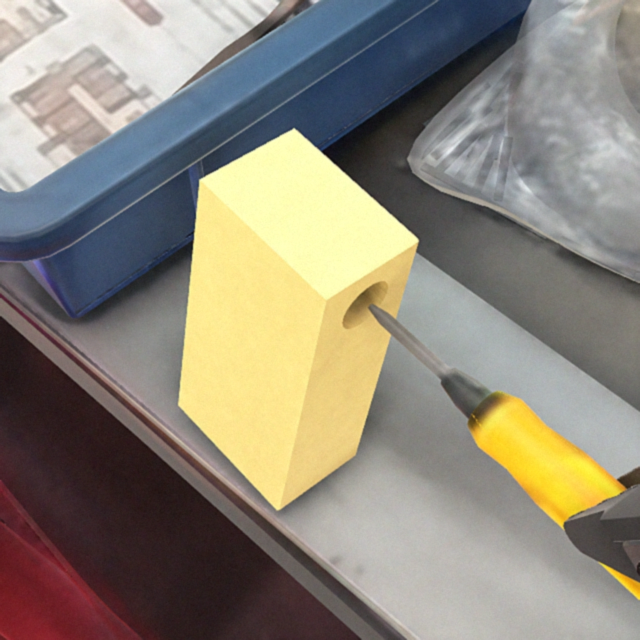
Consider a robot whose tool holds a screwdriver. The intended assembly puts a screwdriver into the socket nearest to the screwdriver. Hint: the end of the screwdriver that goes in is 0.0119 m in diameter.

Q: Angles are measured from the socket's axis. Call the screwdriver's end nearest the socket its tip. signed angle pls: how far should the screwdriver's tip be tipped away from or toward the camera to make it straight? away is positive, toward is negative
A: -4°
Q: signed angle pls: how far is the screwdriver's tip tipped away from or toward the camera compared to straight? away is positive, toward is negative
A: +4°
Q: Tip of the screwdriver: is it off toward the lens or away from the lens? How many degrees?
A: Away from the lens, 4°
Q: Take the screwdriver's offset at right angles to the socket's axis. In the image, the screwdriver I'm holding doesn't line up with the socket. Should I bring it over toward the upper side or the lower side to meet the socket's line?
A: lower
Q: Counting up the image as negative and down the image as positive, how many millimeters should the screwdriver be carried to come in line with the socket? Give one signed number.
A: +0.7 mm
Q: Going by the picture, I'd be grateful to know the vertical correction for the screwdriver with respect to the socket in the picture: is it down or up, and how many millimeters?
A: Down, 0.7 mm
